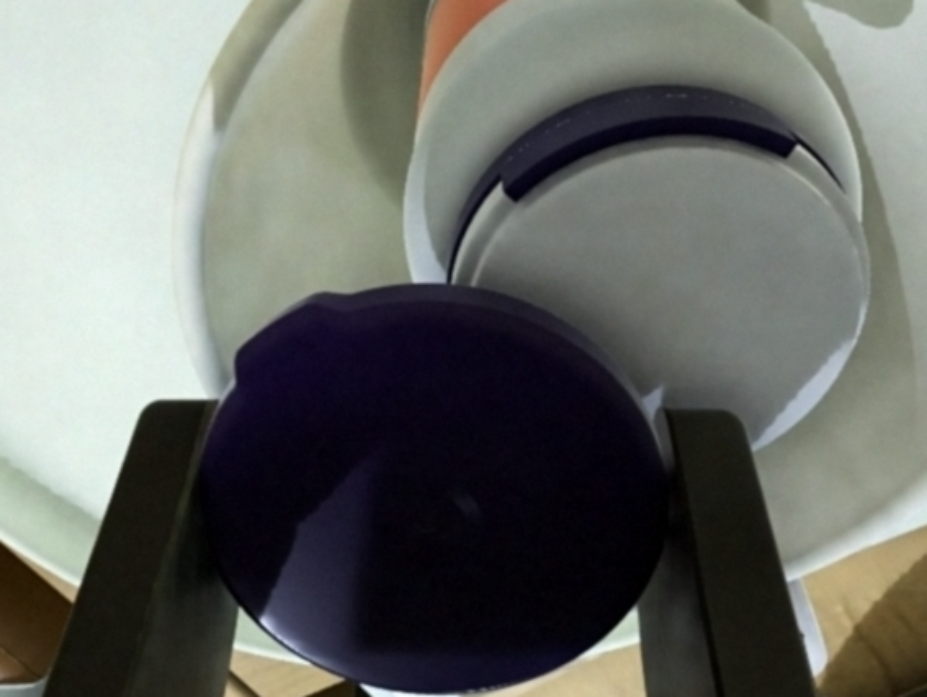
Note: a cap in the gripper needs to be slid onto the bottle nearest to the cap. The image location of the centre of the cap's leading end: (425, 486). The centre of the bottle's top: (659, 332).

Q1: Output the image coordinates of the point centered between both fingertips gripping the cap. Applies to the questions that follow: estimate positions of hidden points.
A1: (434, 461)

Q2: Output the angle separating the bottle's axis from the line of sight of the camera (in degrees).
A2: 33

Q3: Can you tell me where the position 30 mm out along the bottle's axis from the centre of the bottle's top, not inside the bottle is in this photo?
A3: (742, 576)

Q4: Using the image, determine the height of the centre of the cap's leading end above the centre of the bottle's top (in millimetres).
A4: 13

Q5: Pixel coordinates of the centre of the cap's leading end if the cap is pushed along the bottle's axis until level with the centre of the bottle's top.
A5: (430, 397)

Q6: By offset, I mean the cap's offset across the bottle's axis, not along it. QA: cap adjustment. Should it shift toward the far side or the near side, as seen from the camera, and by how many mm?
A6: Near side, 4 mm

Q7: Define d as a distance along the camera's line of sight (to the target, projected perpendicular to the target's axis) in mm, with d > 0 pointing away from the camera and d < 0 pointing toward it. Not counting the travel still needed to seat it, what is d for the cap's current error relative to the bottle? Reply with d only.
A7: 4

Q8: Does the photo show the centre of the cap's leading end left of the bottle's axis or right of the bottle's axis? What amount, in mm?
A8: 22 mm left

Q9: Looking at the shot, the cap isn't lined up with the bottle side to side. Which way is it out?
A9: Left

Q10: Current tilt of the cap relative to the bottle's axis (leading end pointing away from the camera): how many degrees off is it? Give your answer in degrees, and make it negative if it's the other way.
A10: 7

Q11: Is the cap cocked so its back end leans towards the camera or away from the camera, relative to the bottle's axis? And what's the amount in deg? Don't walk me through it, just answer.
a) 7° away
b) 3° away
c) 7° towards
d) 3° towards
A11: c
